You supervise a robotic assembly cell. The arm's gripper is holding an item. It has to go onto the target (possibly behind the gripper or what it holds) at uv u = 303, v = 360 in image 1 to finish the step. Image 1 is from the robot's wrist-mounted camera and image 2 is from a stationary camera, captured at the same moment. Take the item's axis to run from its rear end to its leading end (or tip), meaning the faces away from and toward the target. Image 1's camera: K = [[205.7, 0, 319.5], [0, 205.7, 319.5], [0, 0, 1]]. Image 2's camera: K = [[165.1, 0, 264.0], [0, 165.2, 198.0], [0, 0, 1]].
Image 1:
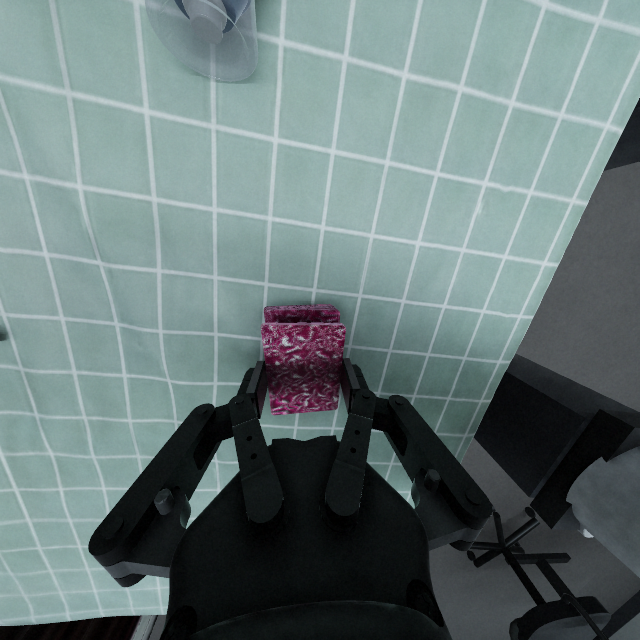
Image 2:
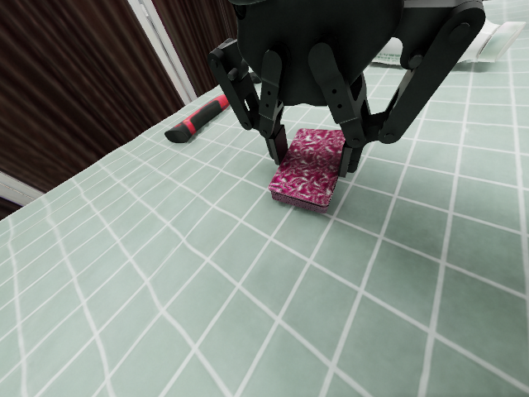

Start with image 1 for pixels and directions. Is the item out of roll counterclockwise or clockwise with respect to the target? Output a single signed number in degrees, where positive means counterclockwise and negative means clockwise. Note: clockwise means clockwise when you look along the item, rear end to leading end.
0

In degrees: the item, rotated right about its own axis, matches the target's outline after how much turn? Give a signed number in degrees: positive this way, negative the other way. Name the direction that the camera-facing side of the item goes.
0

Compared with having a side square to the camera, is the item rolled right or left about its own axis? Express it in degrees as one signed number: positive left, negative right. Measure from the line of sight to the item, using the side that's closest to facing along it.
1

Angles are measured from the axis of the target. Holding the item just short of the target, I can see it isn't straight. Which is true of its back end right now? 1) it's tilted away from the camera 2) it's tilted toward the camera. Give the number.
1

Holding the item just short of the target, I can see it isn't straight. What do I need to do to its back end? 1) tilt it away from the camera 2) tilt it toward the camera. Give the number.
2
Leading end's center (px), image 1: (304, 370)
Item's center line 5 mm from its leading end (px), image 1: (304, 375)
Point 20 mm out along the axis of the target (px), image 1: (303, 373)
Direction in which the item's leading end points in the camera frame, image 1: [-0.07, -0.47, 0.88]
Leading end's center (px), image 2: (310, 162)
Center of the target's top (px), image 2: (311, 168)
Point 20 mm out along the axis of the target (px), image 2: (311, 154)
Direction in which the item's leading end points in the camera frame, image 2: [0.28, 0.47, 0.84]
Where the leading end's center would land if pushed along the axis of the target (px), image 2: (310, 170)
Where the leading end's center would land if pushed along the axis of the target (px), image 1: (303, 363)
